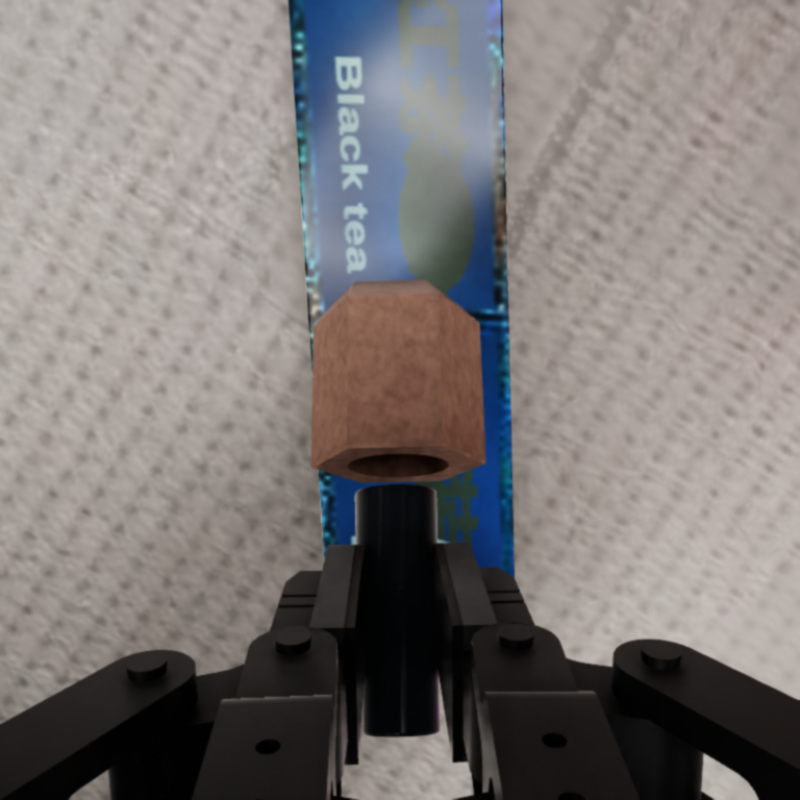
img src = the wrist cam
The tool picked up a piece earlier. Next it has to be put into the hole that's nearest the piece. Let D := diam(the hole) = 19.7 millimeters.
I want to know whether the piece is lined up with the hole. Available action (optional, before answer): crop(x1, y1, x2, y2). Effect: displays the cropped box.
crop(170, 330, 610, 770)
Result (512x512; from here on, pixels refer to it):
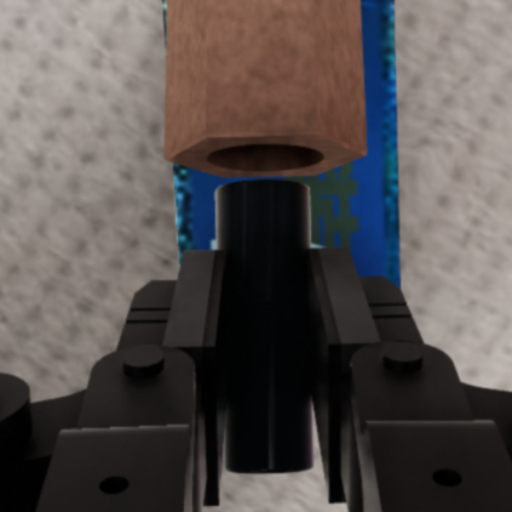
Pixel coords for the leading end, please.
(262, 188)
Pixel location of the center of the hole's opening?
(265, 158)
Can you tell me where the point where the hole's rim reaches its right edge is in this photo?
(324, 157)
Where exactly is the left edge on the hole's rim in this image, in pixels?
(206, 159)
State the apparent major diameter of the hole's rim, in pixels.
118 px
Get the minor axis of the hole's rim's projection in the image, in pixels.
27 px
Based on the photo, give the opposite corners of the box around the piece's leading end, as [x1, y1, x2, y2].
[215, 178, 309, 197]
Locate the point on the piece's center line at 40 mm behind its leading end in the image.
(268, 441)
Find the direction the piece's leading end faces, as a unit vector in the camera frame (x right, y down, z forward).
[-0.02, -0.95, 0.30]
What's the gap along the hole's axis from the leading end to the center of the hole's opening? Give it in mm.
4.6 mm
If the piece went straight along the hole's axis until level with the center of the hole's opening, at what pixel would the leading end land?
(262, 161)
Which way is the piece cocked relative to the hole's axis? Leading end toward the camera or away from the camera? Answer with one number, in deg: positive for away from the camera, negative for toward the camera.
-1
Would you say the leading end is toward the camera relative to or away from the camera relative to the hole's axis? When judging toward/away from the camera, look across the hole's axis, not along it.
away
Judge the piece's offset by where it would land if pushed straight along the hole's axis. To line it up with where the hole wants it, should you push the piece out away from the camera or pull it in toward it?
Pull in
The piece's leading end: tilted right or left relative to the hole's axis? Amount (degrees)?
left, 1°
